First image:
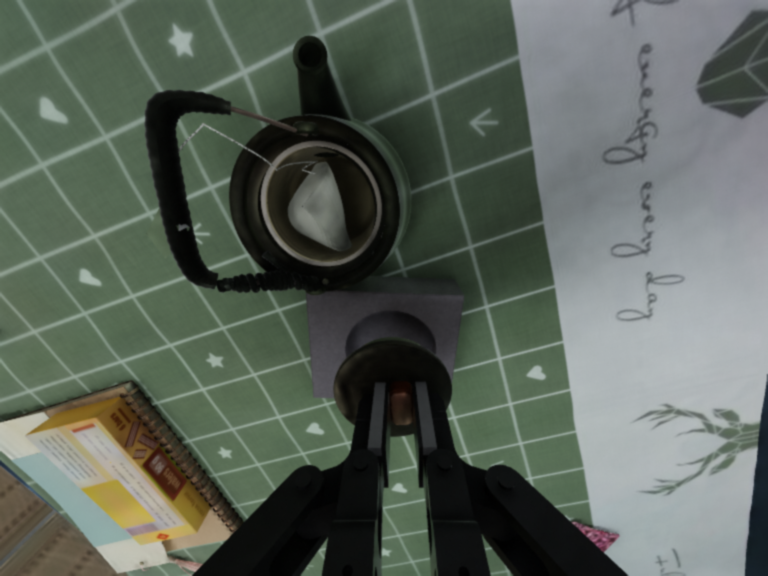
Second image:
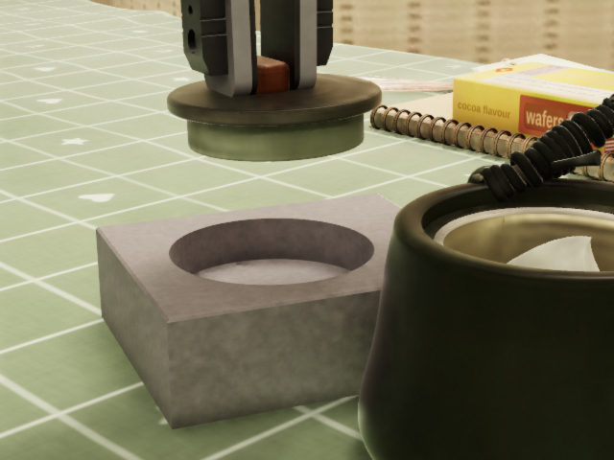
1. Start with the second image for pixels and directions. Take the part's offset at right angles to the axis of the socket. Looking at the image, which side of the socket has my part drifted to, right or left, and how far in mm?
Right, 1.8 mm

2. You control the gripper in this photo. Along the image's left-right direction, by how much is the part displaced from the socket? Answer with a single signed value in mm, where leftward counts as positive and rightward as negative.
-1.8 mm

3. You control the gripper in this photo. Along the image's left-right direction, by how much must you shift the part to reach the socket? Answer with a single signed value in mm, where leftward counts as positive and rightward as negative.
+1.8 mm

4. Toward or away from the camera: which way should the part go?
Away from the camera

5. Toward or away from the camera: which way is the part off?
Toward the camera

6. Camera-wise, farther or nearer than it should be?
Nearer
